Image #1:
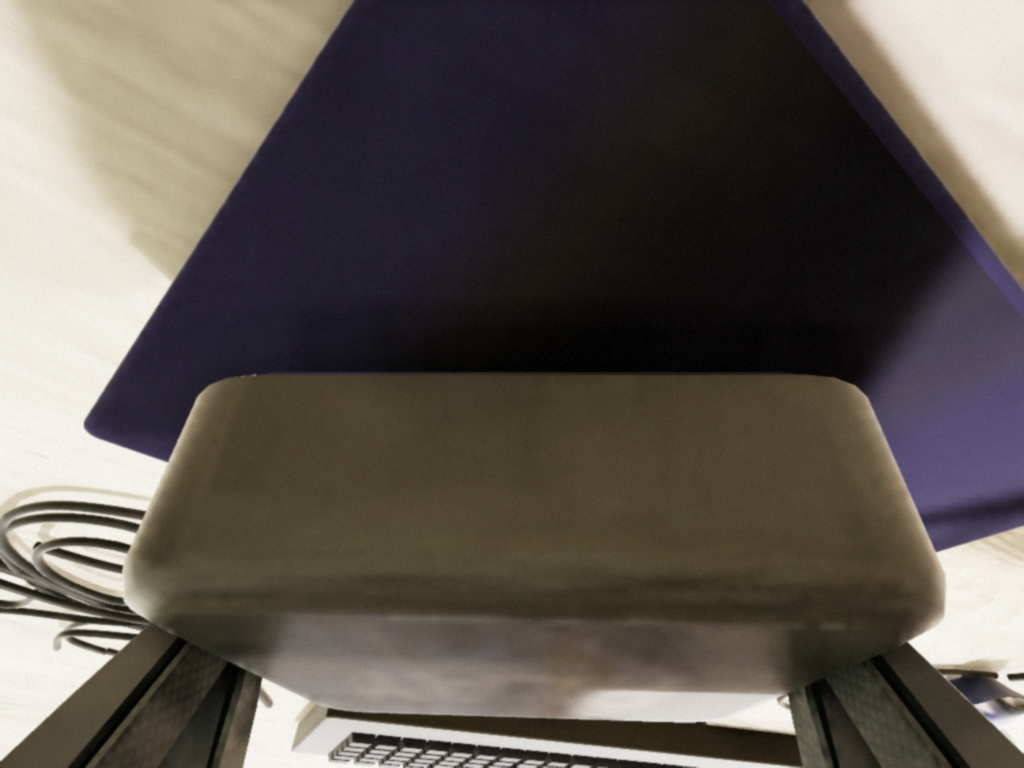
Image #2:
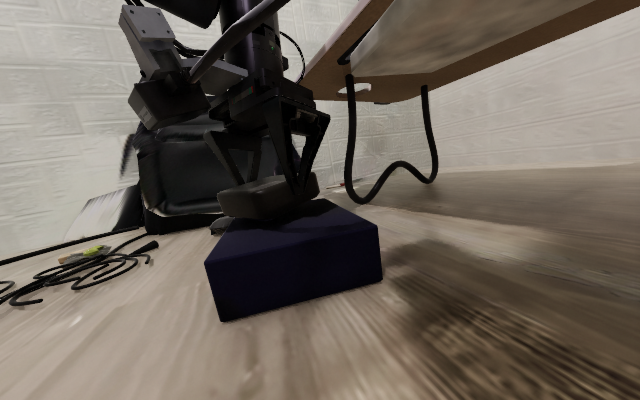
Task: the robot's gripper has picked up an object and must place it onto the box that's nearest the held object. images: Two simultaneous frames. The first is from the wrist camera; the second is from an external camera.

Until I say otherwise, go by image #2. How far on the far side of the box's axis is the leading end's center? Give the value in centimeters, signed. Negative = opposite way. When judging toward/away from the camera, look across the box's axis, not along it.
1.5
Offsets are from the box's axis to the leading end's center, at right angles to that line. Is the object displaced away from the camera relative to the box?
Yes
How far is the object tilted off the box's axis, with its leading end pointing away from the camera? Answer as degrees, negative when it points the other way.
4
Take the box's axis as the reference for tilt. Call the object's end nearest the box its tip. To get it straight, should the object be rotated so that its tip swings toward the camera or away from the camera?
Toward the camera
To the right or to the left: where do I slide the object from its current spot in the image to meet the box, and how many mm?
To the right, 10 mm
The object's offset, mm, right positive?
-10 mm
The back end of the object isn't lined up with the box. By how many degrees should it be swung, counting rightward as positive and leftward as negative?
+4°
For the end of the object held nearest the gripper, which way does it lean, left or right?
left
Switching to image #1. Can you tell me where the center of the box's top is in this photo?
[617, 458]
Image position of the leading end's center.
[525, 503]
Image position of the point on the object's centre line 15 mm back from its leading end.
[524, 588]
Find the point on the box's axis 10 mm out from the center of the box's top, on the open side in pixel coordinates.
[622, 503]
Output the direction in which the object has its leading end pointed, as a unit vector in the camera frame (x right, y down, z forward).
[0.03, -0.79, 0.62]
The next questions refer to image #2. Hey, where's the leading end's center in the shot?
[273, 205]
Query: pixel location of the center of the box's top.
[284, 216]
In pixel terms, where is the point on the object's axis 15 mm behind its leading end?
[270, 193]
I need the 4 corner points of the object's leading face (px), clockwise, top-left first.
[223, 217], [275, 195], [321, 194], [269, 222]
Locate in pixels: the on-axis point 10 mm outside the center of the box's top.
[282, 207]
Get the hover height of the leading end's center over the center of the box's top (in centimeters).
1.2 cm
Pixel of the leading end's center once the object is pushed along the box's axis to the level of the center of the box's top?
[275, 215]
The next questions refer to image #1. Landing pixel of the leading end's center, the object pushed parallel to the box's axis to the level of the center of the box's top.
[527, 451]
